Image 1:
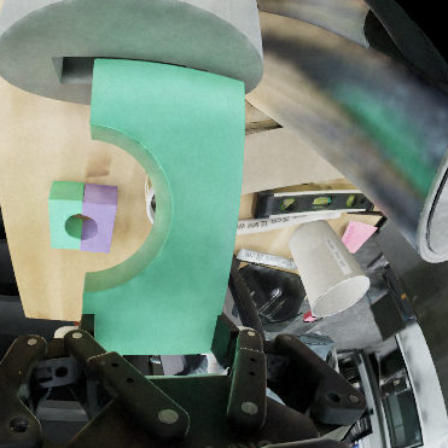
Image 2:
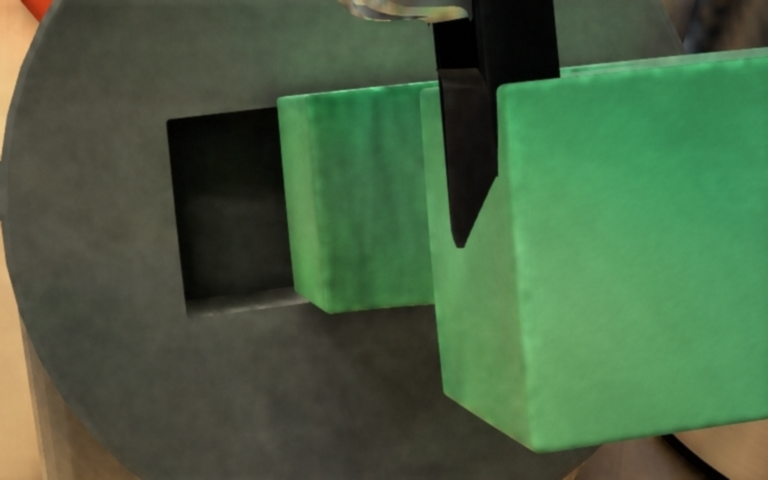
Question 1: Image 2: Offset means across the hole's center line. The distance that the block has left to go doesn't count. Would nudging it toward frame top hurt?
Yes

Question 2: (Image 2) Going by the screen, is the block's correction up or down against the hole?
The correction is down on the screen.

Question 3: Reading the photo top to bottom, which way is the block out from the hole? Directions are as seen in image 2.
Toward the top

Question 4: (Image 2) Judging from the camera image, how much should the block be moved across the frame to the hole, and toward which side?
19.8 mm toward the left

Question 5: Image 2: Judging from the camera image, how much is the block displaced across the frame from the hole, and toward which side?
19.8 mm toward the right
